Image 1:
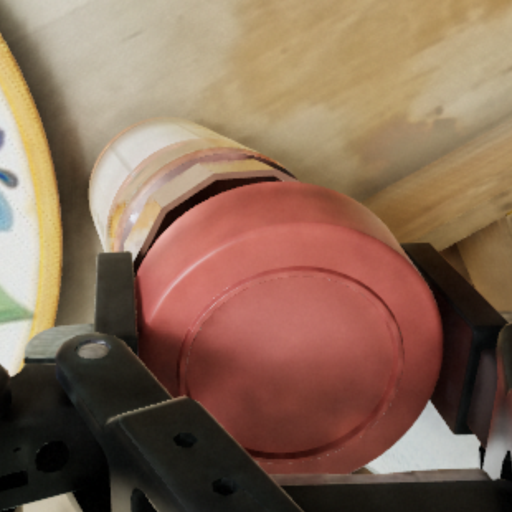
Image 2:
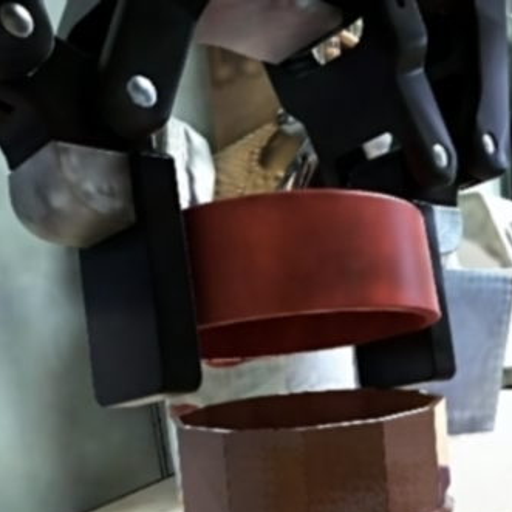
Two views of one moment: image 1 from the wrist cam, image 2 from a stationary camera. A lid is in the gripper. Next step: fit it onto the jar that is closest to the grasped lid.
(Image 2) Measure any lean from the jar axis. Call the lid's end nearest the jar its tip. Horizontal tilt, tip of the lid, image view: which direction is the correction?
Left
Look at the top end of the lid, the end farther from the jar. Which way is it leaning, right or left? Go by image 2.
Left
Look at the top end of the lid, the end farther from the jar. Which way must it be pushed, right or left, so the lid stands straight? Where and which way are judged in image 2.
Right
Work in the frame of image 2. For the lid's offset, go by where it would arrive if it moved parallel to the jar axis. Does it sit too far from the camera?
Yes.
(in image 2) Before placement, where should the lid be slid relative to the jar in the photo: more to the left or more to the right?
It should be slid more to the right.
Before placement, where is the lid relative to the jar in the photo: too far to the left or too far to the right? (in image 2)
It's too far to the left.
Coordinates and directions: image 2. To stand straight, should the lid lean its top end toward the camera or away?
toward
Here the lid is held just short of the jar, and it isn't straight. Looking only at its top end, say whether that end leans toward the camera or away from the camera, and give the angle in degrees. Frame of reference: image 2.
Away from the camera, 11°
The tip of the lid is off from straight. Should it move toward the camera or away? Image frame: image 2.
away
